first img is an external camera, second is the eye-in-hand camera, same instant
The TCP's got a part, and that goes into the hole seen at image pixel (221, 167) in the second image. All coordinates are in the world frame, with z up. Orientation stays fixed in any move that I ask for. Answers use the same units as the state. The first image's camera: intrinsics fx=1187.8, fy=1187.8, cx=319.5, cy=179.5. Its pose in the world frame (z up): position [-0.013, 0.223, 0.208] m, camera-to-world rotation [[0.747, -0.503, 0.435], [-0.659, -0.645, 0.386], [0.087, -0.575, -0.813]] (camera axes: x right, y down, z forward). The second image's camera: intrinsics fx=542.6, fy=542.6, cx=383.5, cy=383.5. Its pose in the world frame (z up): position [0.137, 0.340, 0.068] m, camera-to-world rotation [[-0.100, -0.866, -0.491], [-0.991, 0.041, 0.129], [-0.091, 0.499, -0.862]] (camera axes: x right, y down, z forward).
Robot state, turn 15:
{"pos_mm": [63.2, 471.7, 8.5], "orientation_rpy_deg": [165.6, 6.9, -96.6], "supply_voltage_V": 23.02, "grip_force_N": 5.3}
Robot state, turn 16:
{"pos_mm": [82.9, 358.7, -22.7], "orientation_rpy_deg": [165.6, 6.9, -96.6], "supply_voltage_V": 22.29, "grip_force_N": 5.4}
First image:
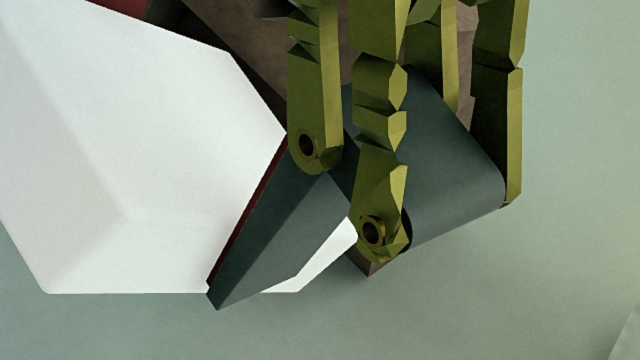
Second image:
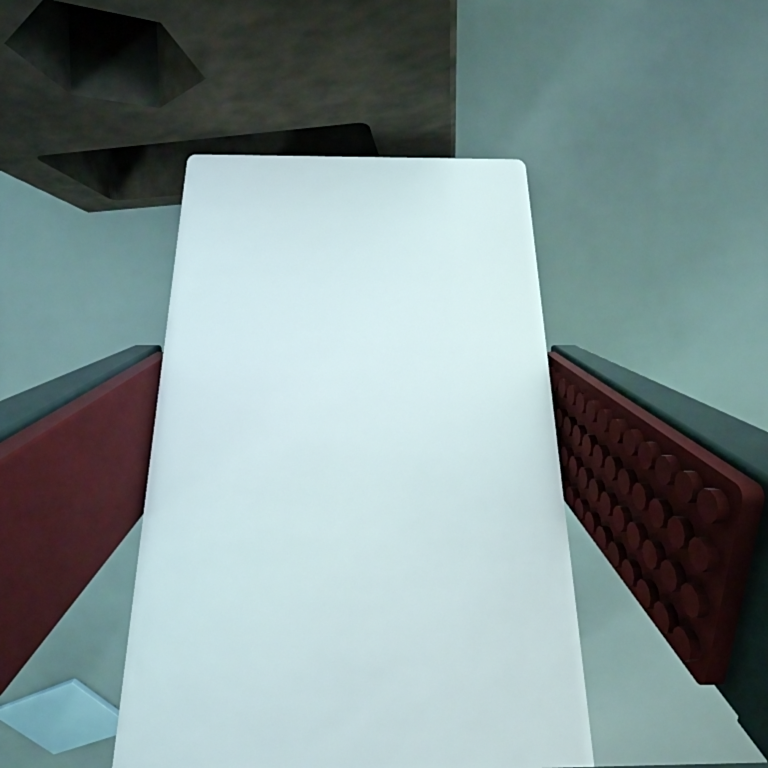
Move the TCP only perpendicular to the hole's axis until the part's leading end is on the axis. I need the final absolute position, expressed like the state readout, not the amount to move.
[84.7, 387.8, -19.7]

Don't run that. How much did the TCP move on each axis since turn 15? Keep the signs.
[19.7, -113.0, -31.2]

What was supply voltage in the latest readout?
22.29 V
